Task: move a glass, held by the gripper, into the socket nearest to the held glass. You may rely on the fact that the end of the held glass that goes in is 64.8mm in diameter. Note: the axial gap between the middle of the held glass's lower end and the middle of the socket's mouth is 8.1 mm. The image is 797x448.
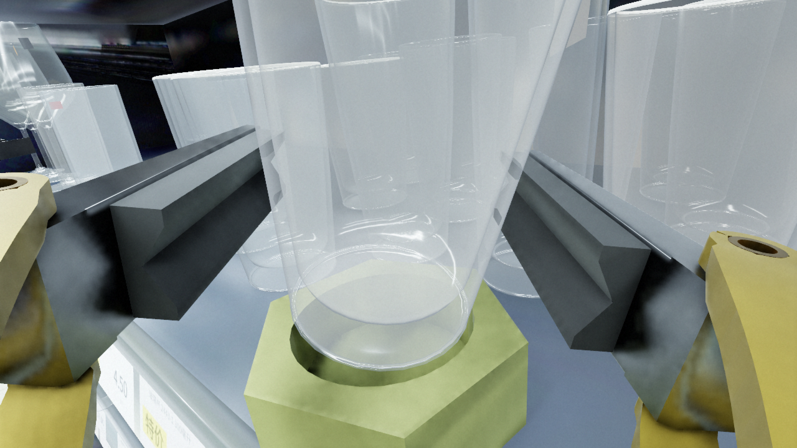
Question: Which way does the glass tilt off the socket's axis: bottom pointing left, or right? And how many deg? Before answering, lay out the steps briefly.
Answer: Bottom at x=380, y=299
50 mm back along its center line: x=391, y=172
If it were straight, that would be at x=362, y=161
The difference has a component of 26.0 px right
At about 3.35 px/mm, that's 26.0 / 3.35 = 7.8 mm
Its back end leans asin(7.8 / 50) = 9° that way, so its bottom points left
Answer: 9 degrees left

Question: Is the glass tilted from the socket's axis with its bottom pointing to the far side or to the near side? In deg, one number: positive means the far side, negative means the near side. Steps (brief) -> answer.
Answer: If it were straight, the glass would be seen about 58° from end-on
It's seen about 46° from end-on
Its back end leans 58 - 46 = 12° to the near side, so its bottom points to the far side
Answer: 12
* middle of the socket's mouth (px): x=382, y=318
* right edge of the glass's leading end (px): x=464, y=296
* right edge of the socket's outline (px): x=470, y=304
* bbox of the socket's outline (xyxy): [289, 273, 473, 386]
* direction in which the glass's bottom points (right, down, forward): [-0.08, 0.84, 0.54]
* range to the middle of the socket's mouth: 14.8 cm
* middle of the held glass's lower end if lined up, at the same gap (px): x=379, y=299
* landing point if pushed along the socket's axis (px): x=383, y=318
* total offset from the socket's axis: 0.6 mm
